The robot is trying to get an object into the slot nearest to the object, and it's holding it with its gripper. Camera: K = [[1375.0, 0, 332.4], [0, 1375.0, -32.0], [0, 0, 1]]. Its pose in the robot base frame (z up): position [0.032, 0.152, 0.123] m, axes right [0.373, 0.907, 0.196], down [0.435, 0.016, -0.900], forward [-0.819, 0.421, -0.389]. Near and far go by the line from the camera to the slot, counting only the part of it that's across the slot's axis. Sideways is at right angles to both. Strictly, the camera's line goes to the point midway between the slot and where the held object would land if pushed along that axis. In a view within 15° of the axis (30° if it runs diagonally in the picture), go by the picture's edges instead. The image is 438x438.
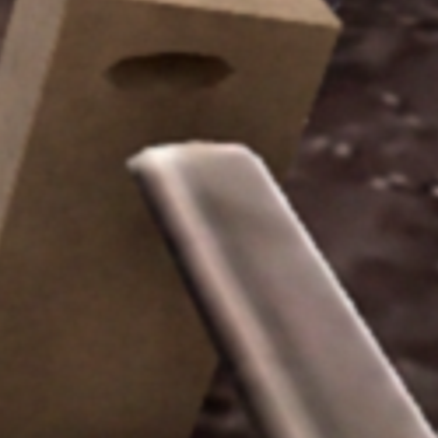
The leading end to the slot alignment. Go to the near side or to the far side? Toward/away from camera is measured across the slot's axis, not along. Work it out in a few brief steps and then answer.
Leading end at [193, 159], slot at [169, 72]
Gap along the axis ≈ 11.5 mm
Pushed straight in, it lands at [162, 100]
Its miss has a component of 20.7 px to the far side
Scale that way ≈ 7.76 px/mm
Offset = 20.7 / 7.76 = 2.7 mm
Answer: Near side
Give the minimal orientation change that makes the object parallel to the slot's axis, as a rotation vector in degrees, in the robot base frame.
[0, 2, 0]
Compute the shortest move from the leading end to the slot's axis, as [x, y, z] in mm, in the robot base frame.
[0.0, 0.3, 3.3]
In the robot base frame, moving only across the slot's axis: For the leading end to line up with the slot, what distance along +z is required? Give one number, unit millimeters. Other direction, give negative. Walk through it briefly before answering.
Move right ≈ 2.0 mm, along [0.00, 0.84, 0.54]
Move to the far side ≈ -2.7 mm, along [0.00, 0.54, -0.84]
z: 2.0 × 0.54 + -2.7 × -0.84 = 3.3 mm
Answer: +3.3
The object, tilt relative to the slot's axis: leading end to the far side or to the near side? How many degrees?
Far side, 2°
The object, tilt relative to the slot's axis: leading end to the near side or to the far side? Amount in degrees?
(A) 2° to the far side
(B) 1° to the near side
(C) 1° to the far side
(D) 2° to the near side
A
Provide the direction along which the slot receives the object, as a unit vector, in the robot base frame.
[-1.00, 0.00, 0.00]
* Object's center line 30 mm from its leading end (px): [301, 353]
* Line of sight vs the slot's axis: 35°
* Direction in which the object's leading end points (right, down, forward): [-0.37, -0.40, 0.84]
